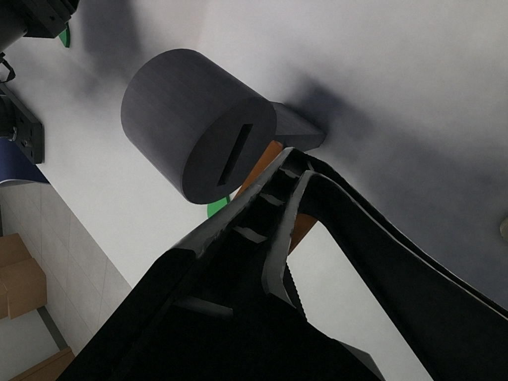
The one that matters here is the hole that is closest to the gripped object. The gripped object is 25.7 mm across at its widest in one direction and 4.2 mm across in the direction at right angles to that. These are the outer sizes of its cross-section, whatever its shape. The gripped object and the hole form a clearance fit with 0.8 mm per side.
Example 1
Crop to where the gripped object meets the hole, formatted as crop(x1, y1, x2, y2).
crop(170, 90, 360, 280)
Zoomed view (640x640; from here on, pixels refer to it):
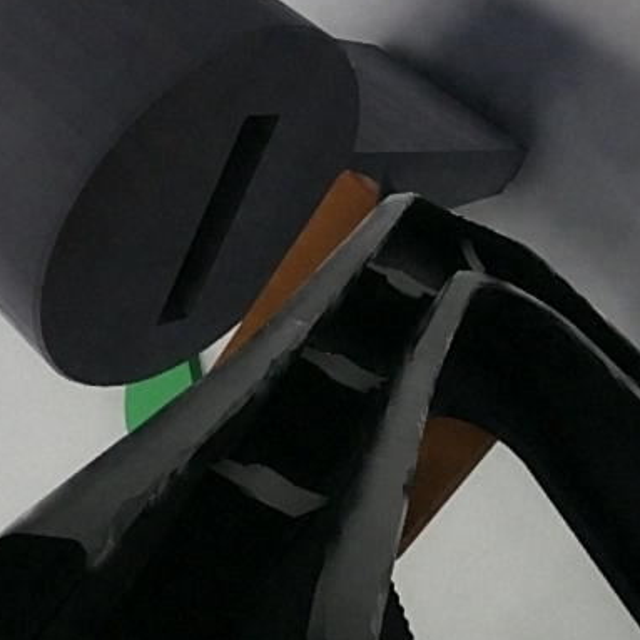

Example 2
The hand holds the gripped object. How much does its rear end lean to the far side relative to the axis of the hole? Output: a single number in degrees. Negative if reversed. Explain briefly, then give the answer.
If it were straight, the gripped object would be seen about 66° from end-on
It's seen about 62° from end-on
Its rear end leans 66 - 62 = 4° to the near side, so its leading end points to the far side
So: -4

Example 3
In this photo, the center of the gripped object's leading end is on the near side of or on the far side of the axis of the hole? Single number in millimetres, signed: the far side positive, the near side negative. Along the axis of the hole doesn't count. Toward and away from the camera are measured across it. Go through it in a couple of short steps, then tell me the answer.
Leading end at [280, 280], hole at [215, 225]
Gap along the axis ≈ 13.2 mm
Pushed straight in, it lands at [191, 203]
Its miss has a component of 32.4 px to the near side
Scale that way ≈ 4.86 px/mm
Offset = 32.4 / 4.86 = 6.7 mm
So: -6.7

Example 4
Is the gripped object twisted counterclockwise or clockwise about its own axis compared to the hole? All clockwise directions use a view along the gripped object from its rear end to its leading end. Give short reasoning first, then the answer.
Across its leading end, its midline runs from [214, 379] to [354, 170]
Matched to the hole, that would run from [230, 377] to [339, 168]
So it's rolled about 11° clockwise
So: Clockwise

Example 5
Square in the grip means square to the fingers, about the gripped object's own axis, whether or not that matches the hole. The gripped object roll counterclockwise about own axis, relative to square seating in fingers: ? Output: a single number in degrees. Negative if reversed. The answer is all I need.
-12

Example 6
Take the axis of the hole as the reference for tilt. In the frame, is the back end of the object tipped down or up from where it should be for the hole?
down

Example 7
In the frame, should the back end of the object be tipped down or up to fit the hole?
up
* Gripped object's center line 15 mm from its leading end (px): [386, 382]
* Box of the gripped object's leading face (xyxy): [201, 166, 365, 380]
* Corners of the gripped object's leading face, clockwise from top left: [342, 166], [365, 173], [226, 379], [201, 380]
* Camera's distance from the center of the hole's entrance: 10.5 cm
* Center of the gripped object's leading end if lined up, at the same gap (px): [300, 298]
